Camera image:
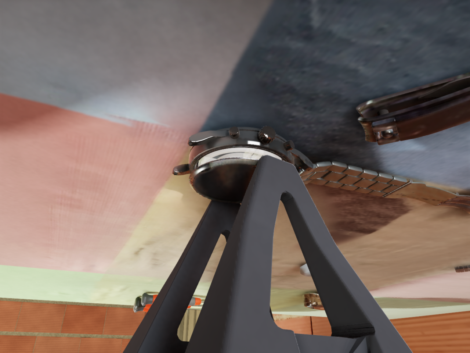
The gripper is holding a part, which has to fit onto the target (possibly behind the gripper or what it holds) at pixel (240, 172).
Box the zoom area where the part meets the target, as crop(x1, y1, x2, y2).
crop(150, 90, 320, 260)
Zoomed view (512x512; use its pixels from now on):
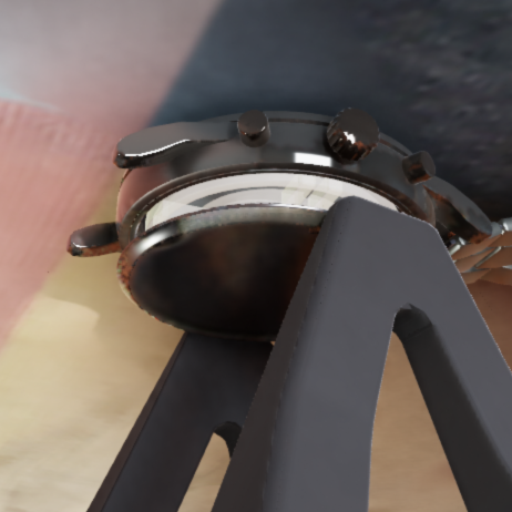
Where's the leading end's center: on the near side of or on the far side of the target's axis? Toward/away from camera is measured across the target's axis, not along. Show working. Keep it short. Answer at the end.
Leading end at (263, 272), target at (272, 249)
Gap along the axis ≈ 5.5 mm
Pushed straight on, it lands at (264, 236)
Its miss has a component of 12.7 px to the near side
Scale that way ≈ 3.42 px/mm
Offset = 12.7 / 3.42 = 3.7 mm
Answer: near side
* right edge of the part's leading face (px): (408, 271)
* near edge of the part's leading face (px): (263, 197)
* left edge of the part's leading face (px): (119, 272)
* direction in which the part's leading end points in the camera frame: [0.00, -0.89, 0.46]
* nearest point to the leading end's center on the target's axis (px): (272, 284)
